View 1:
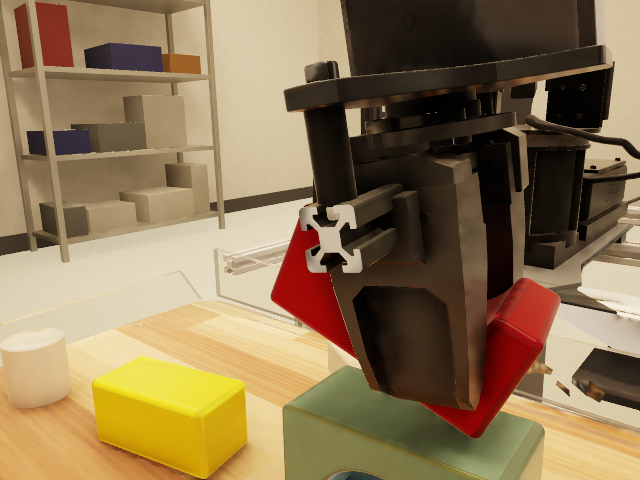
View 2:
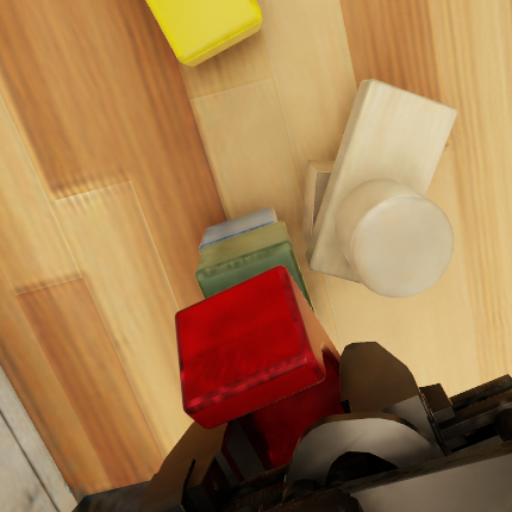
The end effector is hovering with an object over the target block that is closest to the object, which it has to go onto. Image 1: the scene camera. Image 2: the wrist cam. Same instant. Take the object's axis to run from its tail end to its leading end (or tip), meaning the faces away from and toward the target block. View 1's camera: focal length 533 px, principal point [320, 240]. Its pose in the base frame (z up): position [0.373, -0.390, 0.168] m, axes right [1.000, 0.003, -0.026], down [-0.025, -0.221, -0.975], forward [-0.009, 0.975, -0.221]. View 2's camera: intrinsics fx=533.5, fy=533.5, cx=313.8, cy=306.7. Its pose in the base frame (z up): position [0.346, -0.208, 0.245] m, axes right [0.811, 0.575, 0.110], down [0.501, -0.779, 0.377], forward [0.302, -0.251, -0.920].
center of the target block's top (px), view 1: [407, 412]
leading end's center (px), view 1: [387, 341]
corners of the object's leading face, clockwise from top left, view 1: [265, 300], [323, 266], [504, 381], [476, 445]
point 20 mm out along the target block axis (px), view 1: [408, 340]
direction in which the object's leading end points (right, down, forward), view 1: [-0.32, 0.83, 0.45]
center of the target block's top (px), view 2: [276, 345]
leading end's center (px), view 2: [276, 350]
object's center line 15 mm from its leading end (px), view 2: [287, 394]
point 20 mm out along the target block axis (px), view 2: [279, 377]
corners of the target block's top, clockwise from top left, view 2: [192, 275], [290, 241], [349, 405], [264, 435]
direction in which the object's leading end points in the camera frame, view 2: [-0.24, -0.71, 0.66]
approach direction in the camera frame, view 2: [-0.11, -0.38, 0.92]
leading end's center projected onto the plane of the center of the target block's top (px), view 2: [274, 324]
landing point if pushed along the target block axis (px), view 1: [387, 402]

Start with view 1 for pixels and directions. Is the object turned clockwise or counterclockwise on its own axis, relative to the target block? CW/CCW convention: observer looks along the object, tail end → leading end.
counterclockwise

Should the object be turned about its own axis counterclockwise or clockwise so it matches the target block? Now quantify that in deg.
7° clockwise

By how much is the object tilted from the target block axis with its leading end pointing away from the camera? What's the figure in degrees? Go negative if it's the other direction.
+13

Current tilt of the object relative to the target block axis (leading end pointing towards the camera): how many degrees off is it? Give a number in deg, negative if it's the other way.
-13

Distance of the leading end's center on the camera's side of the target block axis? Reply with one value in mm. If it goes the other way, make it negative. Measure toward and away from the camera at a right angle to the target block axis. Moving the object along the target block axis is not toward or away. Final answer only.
-4.7

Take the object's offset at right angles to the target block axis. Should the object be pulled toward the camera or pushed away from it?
pulled

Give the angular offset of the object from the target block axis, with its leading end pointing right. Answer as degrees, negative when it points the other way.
-22

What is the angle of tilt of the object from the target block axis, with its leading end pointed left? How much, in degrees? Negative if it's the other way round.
+22

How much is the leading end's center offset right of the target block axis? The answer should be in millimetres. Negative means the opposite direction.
-5.2

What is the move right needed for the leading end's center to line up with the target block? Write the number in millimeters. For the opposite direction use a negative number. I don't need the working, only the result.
+5.2

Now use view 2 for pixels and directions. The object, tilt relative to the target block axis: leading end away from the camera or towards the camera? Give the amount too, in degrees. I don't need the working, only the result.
25° towards
